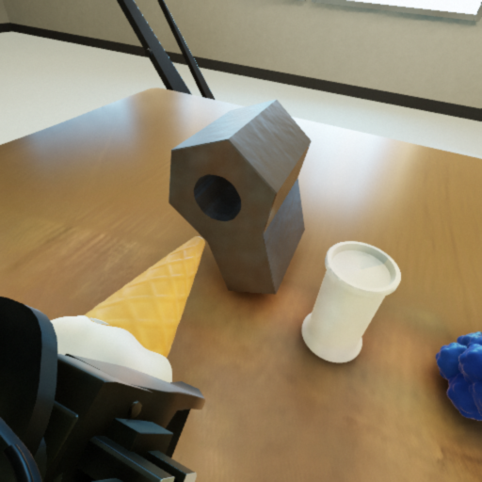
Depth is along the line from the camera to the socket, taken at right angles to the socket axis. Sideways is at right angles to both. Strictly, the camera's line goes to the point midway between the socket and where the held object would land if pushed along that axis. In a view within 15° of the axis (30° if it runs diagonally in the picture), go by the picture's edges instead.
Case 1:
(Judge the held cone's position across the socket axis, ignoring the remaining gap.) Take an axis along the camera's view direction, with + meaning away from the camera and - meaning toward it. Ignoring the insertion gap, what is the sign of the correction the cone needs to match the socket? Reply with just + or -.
-

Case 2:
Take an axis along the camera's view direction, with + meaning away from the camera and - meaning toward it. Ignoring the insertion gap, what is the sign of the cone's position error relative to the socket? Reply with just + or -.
+

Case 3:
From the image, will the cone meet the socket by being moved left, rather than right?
Yes

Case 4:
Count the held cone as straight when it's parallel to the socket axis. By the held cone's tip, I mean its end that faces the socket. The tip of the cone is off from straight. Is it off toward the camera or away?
toward

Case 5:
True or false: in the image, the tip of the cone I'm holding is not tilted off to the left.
False
